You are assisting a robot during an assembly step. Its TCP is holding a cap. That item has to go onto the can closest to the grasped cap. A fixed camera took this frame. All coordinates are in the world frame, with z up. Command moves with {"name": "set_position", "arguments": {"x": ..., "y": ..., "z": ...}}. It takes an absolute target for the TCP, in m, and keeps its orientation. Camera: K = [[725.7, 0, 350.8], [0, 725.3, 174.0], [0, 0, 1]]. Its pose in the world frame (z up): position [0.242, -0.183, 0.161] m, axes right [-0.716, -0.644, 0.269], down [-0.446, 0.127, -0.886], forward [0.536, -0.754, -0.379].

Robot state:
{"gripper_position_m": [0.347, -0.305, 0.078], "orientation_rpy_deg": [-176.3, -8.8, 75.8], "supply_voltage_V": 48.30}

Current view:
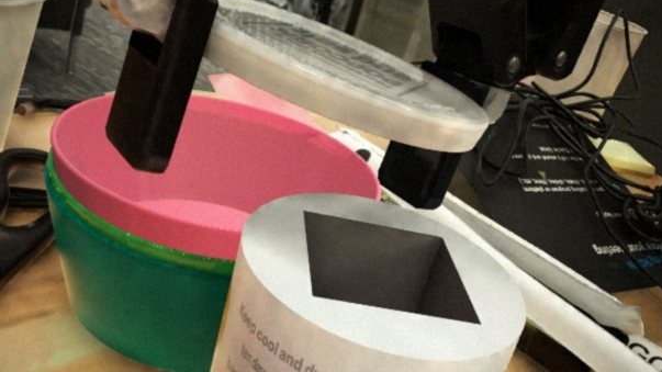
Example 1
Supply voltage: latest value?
48.30 V
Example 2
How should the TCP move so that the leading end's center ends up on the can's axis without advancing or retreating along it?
{"name": "set_position", "arguments": {"x": 0.322, "y": -0.317, "z": 0.078}}
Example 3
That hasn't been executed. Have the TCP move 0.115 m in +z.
{"name": "set_position", "arguments": {"x": 0.347, "y": -0.305, "z": 0.193}}
